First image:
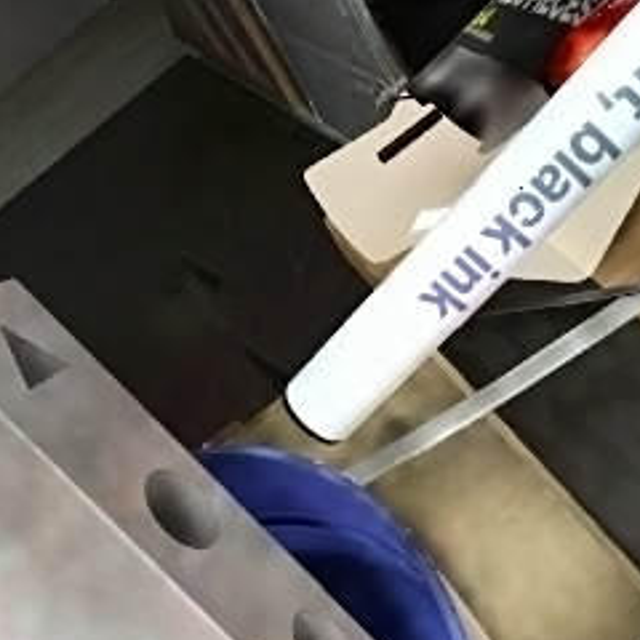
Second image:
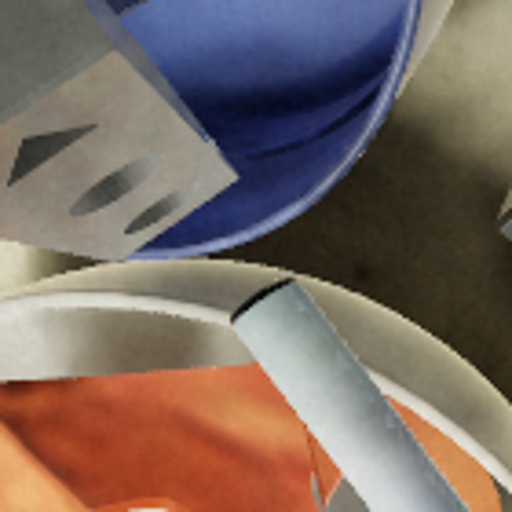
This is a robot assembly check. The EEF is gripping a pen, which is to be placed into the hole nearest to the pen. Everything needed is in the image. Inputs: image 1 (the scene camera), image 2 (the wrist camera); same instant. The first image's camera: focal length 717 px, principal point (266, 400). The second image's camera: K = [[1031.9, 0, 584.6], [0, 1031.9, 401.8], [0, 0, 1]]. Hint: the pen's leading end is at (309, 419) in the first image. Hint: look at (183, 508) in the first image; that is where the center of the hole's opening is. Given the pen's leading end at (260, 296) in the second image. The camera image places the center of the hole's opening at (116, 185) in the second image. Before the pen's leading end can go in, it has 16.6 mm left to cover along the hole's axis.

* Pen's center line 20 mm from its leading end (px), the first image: (440, 282)
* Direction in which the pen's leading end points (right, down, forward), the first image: [-0.62, 0.68, 0.40]
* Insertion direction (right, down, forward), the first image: [-0.68, 0.62, 0.39]
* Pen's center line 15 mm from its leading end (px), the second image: (346, 410)
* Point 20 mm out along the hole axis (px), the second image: (244, 347)
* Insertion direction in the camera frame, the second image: [-0.58, -0.79, -0.19]
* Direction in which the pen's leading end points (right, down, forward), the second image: [-0.58, -0.81, -0.11]
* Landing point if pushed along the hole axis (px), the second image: (157, 164)
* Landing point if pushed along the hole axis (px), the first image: (209, 506)

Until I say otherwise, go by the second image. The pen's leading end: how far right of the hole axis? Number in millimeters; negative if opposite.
4.5

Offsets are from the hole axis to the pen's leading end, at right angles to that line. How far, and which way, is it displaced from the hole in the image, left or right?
4.5 mm right

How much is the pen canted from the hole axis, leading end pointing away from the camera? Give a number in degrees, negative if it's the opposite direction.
4.7

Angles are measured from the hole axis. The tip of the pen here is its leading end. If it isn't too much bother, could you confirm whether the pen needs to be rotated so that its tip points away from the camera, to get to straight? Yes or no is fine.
No

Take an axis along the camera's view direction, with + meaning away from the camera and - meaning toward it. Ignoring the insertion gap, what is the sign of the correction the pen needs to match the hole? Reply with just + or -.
-

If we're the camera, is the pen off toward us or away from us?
away from us

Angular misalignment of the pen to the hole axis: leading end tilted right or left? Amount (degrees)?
1.1° right
